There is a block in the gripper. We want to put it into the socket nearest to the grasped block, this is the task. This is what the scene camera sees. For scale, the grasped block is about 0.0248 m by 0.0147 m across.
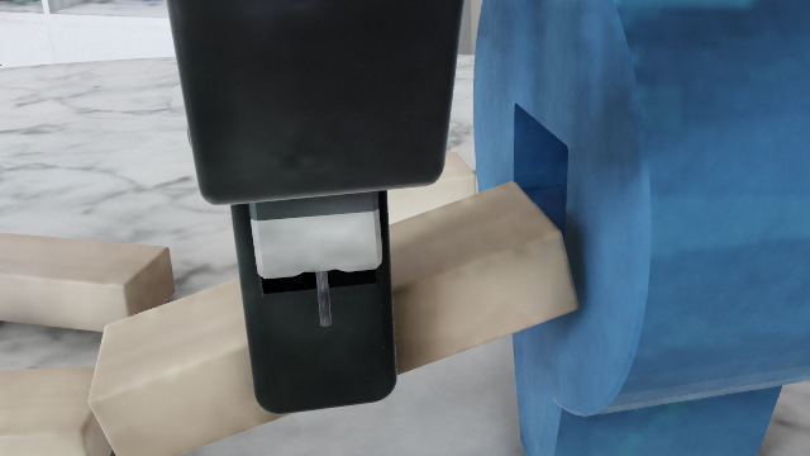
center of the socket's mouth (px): (538, 170)
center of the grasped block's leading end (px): (546, 240)
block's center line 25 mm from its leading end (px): (405, 291)
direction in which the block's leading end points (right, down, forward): [0.94, -0.33, 0.06]
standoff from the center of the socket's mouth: 2.7 mm
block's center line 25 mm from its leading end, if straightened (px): (400, 258)
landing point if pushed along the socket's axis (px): (561, 239)
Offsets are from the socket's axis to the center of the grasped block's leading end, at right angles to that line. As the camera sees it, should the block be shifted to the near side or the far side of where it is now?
the far side
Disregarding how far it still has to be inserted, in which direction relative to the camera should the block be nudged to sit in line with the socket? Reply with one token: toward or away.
away
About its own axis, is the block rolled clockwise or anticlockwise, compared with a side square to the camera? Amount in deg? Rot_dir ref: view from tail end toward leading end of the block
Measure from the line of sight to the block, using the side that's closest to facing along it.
28° clockwise
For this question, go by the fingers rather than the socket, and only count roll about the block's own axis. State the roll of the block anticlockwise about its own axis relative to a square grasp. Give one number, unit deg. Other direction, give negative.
2
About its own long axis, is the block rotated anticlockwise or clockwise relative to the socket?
anticlockwise
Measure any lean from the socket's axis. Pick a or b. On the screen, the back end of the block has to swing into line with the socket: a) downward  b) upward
b
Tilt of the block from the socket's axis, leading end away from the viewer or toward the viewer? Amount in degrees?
7° toward
